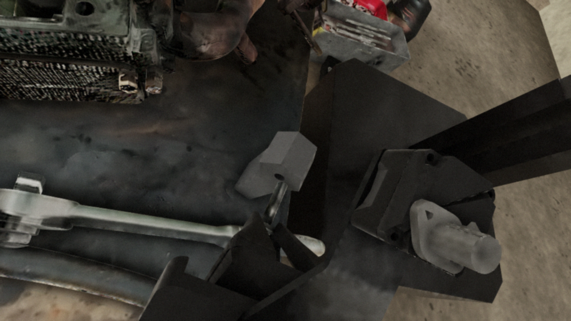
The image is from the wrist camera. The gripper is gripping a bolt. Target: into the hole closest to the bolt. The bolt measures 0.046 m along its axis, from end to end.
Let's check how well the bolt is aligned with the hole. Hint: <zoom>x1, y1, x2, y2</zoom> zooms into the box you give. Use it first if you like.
<zoom>240, 140, 340, 240</zoom>
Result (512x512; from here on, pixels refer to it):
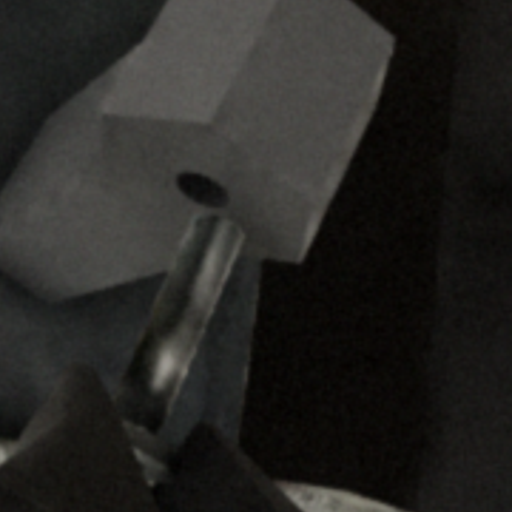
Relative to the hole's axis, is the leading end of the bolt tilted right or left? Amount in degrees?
4 degrees left
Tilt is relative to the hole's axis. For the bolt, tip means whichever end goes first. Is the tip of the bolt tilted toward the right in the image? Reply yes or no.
no
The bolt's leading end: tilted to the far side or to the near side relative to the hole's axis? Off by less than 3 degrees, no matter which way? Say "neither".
near side
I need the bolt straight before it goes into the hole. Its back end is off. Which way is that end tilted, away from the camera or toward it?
Away from the camera.
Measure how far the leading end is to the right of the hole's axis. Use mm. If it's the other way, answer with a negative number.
5
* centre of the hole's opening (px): x=202, y=190
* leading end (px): x=219, y=225
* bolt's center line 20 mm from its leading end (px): x=166, y=348
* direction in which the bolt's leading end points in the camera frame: [0.37, -0.82, 0.44]
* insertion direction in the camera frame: [0.41, -0.76, 0.51]
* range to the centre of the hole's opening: 21.7 cm
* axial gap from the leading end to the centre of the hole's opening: 4 mm
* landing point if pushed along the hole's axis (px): x=231, y=203
